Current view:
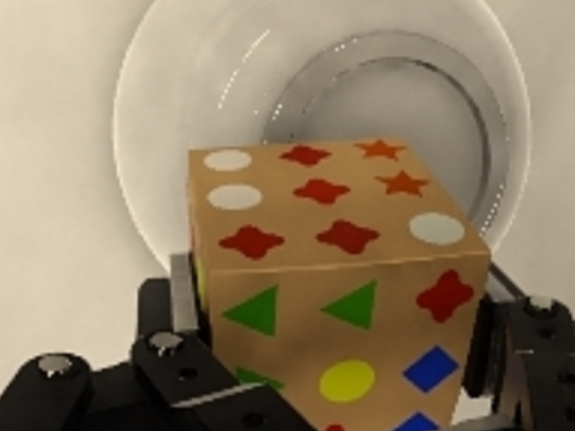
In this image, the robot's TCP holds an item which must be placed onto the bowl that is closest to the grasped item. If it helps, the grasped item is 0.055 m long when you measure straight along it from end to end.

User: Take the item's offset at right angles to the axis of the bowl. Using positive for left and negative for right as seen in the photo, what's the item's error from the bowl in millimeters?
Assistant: +28.8 mm
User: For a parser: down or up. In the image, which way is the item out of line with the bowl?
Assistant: down
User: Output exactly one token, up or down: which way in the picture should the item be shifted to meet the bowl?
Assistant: up
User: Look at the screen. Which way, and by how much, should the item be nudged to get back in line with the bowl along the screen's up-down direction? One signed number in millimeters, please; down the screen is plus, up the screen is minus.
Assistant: -15.8 mm
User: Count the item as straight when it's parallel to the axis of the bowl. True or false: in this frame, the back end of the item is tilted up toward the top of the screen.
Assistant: False
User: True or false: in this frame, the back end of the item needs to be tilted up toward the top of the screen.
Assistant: True
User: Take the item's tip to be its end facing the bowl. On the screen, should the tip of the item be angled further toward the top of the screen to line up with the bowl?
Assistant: No
